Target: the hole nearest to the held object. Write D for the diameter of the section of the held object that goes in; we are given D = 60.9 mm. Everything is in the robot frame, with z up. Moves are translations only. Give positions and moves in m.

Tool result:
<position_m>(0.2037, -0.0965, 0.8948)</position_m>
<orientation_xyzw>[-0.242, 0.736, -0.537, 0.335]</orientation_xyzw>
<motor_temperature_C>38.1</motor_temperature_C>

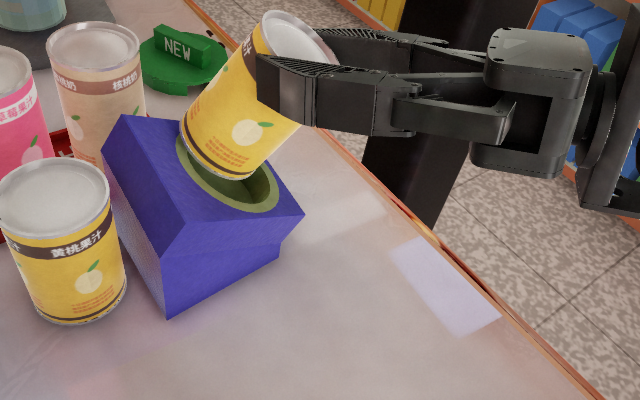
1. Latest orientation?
[-0.242, 0.736, -0.537, 0.335]
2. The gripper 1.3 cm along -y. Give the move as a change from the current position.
(0.0000, -0.0130, 0.0000)
